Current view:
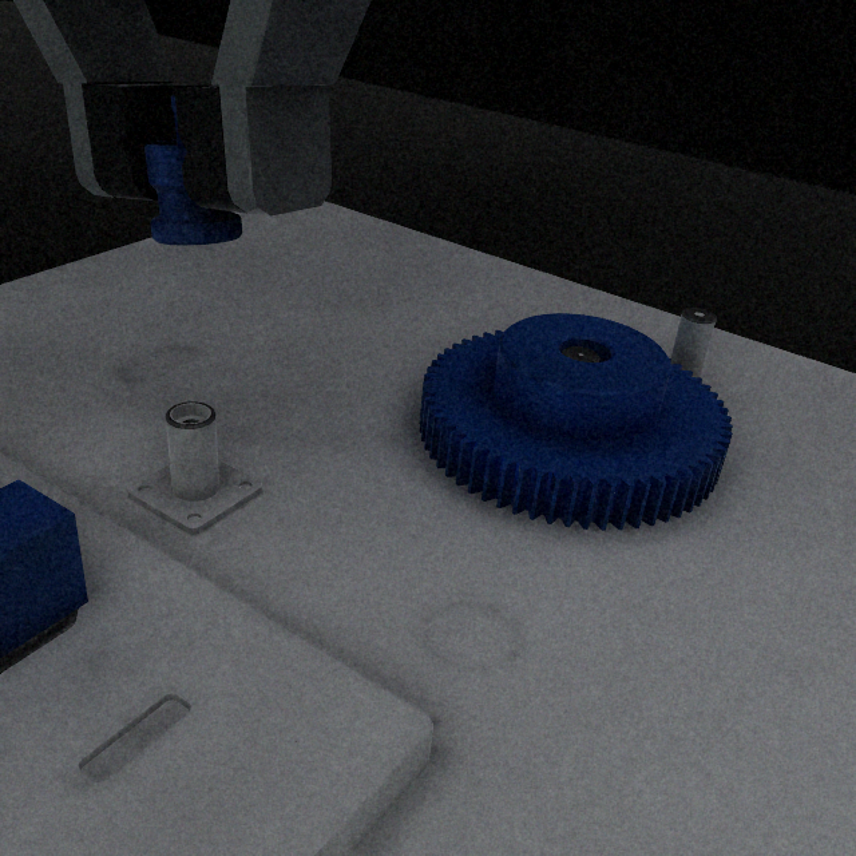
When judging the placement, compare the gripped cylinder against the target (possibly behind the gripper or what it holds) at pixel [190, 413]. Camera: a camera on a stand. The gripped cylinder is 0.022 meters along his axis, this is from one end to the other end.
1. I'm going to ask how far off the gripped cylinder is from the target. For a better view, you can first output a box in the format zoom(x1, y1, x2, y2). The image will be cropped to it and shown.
zoom(0, 200, 370, 570)
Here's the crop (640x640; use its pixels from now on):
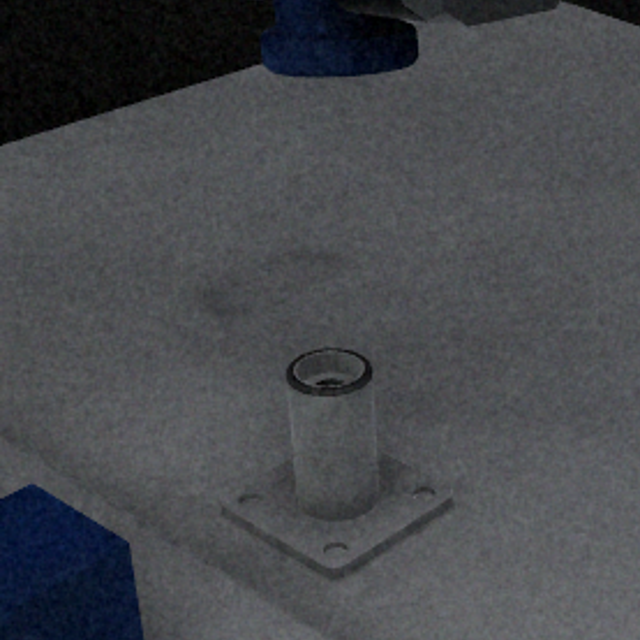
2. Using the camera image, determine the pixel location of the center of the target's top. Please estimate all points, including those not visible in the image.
x=329, y=368
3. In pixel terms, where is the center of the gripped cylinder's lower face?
x=342, y=64
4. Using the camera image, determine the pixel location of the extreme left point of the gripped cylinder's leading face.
x=263, y=69
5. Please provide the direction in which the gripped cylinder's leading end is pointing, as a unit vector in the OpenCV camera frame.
[0.01, 0.93, 0.38]
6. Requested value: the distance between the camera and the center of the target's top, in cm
16.0 cm
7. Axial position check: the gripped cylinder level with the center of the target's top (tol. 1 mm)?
No
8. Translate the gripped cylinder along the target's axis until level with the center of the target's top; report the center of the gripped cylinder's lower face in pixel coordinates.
x=355, y=315
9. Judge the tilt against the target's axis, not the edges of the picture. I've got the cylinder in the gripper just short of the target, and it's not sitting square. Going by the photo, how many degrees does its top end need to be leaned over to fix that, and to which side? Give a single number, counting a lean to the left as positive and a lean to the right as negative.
-3°
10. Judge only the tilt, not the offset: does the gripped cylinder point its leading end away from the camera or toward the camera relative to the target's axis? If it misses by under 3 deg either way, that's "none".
Toward
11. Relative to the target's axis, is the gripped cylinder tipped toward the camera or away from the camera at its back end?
Away
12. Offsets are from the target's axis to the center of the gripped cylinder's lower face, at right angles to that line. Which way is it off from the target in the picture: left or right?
Right
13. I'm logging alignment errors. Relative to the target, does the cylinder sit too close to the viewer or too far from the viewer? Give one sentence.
It sits too far from the viewer.
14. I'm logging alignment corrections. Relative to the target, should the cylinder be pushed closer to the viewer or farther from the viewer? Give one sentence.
It should be pushed closer to the viewer.
